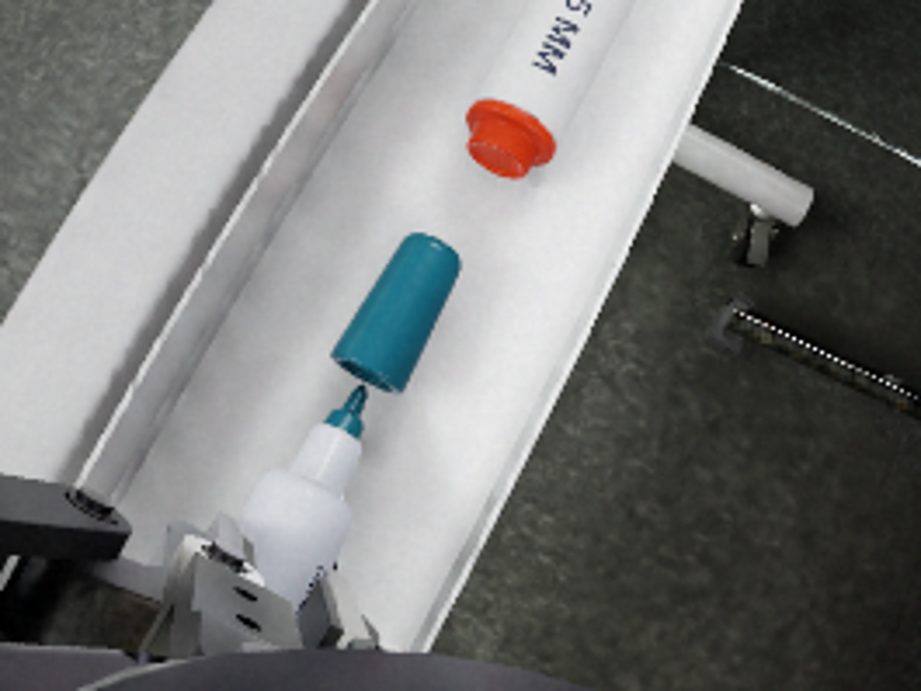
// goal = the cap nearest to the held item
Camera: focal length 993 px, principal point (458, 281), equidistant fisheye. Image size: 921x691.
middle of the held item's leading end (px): (365, 383)
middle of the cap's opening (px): (365, 376)
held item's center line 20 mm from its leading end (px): (320, 473)
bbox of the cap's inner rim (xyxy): [338, 360, 391, 391]
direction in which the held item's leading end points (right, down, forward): [0.37, -0.78, 0.50]
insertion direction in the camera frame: [0.45, -0.85, 0.28]
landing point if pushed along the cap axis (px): (368, 378)

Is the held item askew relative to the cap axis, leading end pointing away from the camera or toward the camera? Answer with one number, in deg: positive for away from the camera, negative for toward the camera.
14

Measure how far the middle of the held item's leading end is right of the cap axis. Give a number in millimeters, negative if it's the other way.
0.7

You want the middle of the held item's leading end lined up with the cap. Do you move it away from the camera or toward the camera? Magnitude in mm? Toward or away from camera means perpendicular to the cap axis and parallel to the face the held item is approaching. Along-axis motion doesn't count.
Can't tell exactly from this view: probably between 7.0 mm toward and 11.0 mm away. A closer look or another angle would help.

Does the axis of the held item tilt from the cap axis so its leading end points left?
yes
